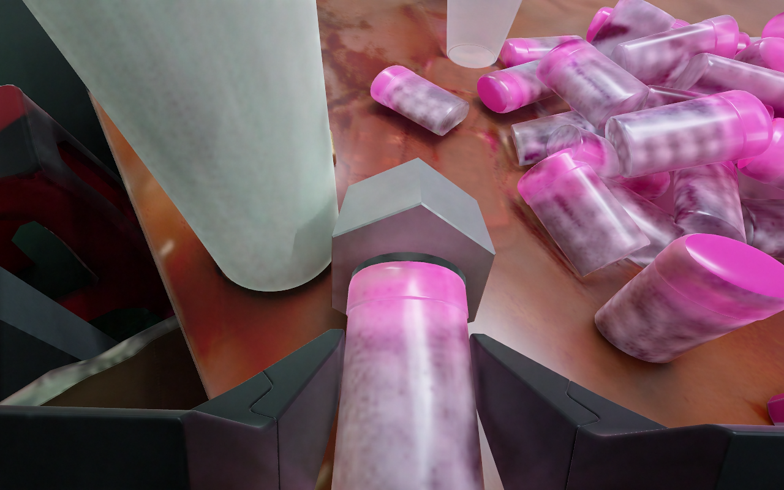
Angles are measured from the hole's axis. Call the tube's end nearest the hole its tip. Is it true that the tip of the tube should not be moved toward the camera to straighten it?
Yes

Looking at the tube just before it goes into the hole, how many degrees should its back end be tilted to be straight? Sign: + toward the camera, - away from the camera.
+20°

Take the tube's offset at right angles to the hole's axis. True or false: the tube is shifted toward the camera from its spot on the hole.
True
